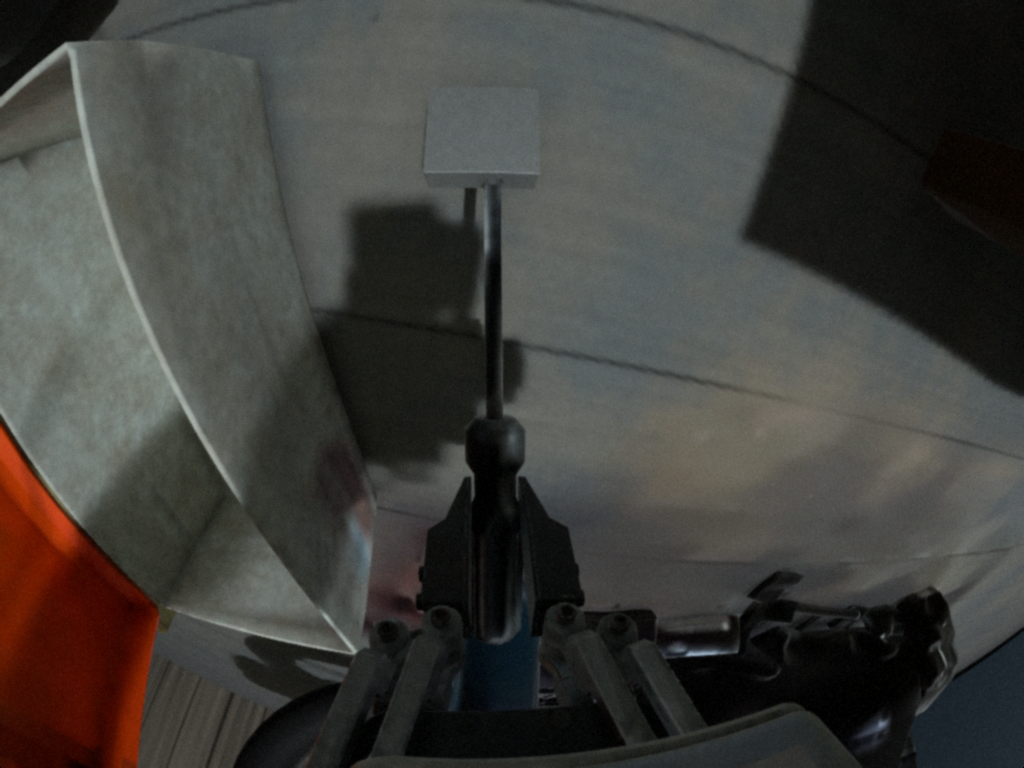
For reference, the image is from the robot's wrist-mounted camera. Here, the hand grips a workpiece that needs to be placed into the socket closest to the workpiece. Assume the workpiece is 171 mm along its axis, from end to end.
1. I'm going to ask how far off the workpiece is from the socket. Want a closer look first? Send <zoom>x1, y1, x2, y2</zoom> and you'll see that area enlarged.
<zoom>430, 150, 560, 280</zoom>
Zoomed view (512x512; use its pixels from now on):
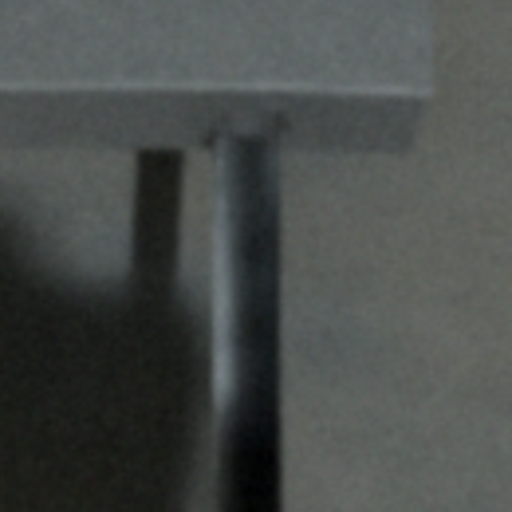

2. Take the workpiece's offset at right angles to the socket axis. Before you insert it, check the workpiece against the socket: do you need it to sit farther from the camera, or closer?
Farther

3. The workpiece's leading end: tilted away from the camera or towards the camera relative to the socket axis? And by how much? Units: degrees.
towards, 4 deg

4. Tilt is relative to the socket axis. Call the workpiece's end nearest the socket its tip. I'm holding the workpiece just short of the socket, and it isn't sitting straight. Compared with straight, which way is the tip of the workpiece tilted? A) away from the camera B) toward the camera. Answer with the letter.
B

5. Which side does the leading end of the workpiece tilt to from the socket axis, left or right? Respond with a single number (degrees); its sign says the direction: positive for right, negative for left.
0

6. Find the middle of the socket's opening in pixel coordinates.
x=249, y=123

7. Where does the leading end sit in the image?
x=247, y=136

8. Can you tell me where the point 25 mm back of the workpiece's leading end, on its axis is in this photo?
x=243, y=420

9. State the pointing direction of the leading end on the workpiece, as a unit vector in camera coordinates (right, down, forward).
[0.01, -0.99, -0.15]

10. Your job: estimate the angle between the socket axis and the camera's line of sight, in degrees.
69 deg

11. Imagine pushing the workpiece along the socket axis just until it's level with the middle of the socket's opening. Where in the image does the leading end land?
x=248, y=115
